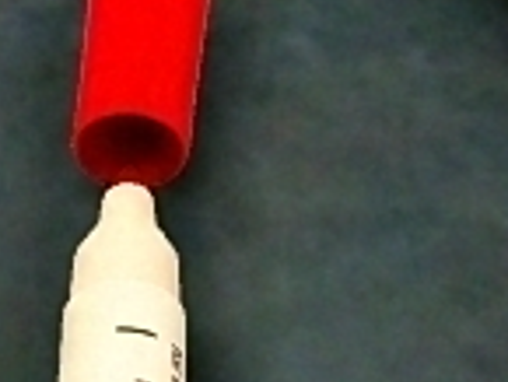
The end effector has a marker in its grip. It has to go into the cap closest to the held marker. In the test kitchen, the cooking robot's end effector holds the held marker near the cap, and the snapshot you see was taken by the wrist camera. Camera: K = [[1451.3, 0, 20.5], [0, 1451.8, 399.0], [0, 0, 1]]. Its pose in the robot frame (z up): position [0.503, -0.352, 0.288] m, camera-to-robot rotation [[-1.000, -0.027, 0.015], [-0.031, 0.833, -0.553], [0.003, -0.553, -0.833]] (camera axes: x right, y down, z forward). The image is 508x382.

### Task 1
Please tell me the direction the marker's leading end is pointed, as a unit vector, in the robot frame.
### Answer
[-0.04, -1.00, -0.09]

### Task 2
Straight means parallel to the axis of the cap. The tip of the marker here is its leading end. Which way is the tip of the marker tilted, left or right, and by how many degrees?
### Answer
Left, 3 degrees

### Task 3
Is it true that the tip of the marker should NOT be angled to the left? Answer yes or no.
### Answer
yes

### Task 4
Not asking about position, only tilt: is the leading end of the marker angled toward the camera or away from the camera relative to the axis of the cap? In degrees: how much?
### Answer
Away, 5°

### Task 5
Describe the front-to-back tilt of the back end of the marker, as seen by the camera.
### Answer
Leaning toward the camera

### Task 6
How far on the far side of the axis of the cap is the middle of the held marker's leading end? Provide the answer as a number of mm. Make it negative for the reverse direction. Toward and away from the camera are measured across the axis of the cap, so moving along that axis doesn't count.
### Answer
-0.2

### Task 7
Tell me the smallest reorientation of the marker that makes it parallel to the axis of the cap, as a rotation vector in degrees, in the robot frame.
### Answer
[-5, 1, -4]

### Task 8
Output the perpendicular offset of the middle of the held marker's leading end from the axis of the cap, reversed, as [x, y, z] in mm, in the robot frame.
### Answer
[0.2, 0.0, -0.2]

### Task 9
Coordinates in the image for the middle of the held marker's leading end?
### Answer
(129, 170)

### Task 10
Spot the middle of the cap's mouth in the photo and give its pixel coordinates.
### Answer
(130, 151)

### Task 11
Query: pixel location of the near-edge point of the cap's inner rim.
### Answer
(134, 114)

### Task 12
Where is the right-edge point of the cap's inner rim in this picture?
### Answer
(181, 156)

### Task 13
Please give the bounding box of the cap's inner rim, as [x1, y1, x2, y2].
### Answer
[79, 114, 181, 185]

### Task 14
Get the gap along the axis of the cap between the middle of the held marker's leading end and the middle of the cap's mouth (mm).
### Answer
3.5 mm

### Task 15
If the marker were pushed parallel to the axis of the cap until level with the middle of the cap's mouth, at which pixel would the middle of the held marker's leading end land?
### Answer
(131, 150)

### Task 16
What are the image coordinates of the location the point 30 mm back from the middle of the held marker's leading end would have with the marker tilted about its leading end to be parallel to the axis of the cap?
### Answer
(106, 357)
